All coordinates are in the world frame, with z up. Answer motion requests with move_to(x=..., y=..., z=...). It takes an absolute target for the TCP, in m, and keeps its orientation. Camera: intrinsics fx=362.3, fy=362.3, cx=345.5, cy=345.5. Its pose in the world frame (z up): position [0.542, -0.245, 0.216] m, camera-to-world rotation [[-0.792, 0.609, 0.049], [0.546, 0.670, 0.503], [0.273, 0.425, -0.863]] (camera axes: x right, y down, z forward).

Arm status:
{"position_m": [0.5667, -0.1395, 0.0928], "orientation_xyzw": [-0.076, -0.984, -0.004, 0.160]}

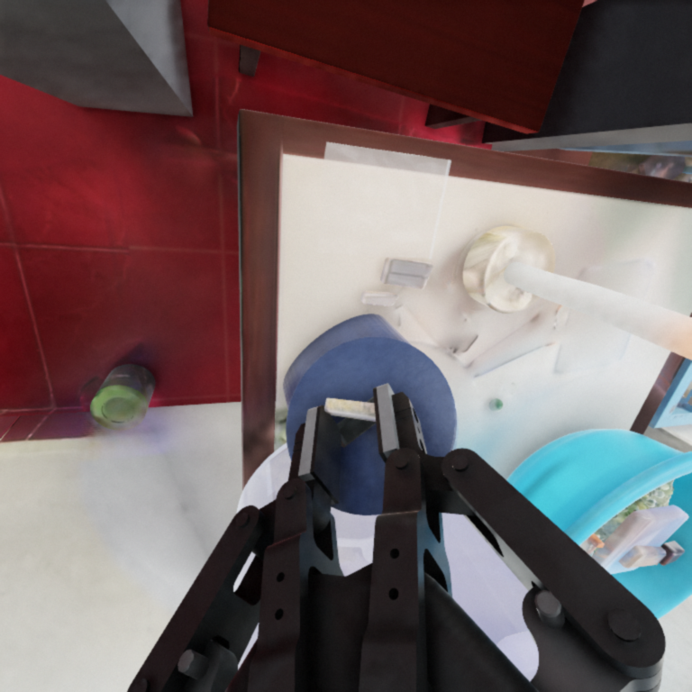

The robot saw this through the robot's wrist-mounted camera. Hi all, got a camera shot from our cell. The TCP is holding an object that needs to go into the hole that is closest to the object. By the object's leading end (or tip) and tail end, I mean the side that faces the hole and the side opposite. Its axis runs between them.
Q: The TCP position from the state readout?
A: [0.5667, -0.1395, 0.0928]
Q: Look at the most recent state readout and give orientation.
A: [-0.076, -0.984, -0.004, 0.160]
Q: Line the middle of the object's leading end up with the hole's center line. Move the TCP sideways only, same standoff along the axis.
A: move_to(x=0.5668, y=-0.1395, z=0.0929)
